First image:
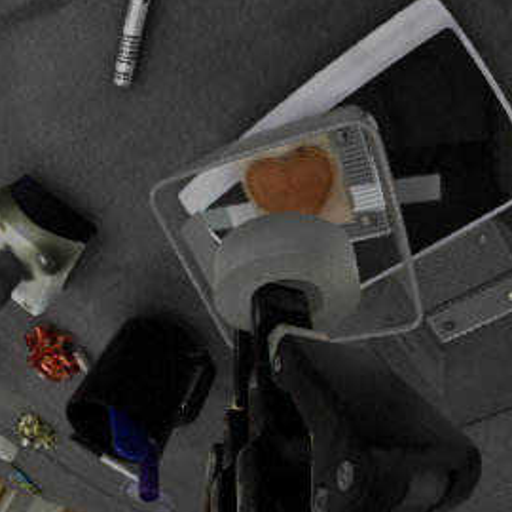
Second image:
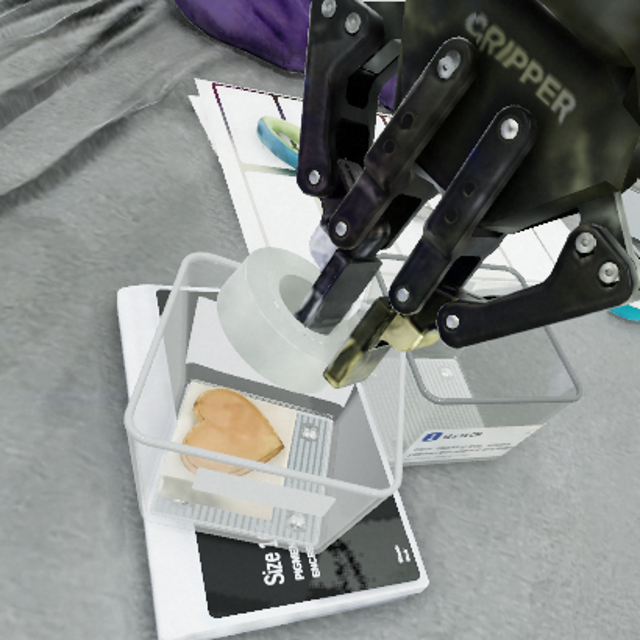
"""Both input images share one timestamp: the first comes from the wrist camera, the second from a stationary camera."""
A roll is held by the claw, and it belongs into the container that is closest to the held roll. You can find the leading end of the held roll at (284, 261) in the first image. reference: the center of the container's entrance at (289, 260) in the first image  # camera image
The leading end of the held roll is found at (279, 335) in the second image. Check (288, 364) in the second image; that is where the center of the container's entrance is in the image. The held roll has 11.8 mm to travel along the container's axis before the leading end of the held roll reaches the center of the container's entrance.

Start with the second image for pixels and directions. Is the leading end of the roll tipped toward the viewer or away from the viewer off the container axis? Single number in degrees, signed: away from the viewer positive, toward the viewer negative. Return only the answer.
-9
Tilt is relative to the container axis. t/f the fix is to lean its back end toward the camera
true
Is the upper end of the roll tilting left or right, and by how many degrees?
Right, 20 degrees
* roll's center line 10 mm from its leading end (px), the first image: (286, 281)
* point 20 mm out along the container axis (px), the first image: (280, 288)
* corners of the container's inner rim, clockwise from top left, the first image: (146, 191), (369, 120), (421, 327), (235, 353)
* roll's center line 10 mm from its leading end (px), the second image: (295, 319)
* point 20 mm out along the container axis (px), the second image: (301, 330)
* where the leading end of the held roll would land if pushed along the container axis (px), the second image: (272, 354)
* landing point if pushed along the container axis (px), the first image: (290, 245)
